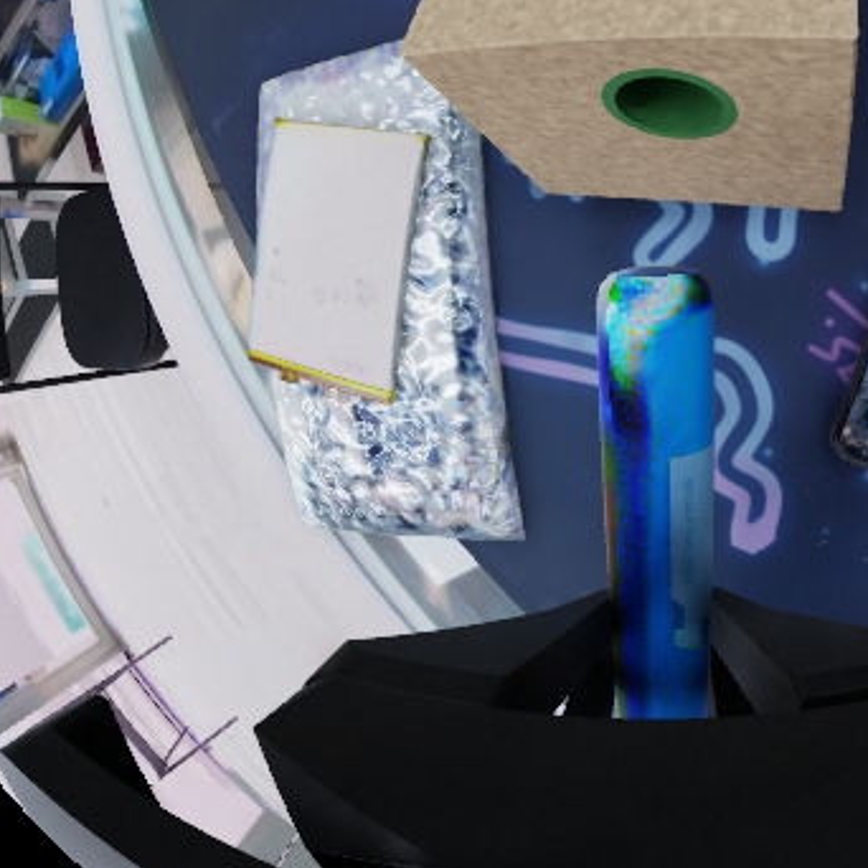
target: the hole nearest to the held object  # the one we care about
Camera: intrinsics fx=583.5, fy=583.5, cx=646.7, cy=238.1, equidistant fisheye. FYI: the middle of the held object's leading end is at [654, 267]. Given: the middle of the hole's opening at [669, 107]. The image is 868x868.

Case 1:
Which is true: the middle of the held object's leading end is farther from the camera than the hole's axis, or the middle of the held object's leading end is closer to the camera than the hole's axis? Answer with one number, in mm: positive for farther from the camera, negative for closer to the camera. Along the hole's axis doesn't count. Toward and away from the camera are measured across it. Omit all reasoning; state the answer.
-0.2
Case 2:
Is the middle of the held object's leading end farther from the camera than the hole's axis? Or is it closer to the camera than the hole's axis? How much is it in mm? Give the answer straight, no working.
0.2 mm closer
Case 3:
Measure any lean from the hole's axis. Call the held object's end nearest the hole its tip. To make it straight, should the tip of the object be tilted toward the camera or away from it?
The tip should be tilted 17° away from the camera.
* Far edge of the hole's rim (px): [665, 131]
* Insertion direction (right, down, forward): [0.16, -0.95, 0.28]
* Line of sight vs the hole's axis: 61°
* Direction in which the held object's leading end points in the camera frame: [-0.02, -1.00, -0.02]
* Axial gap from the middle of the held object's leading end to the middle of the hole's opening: 29.8 mm
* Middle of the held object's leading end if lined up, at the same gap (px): [641, 265]
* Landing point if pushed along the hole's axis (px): [680, 108]
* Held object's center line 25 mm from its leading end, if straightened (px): [629, 419]
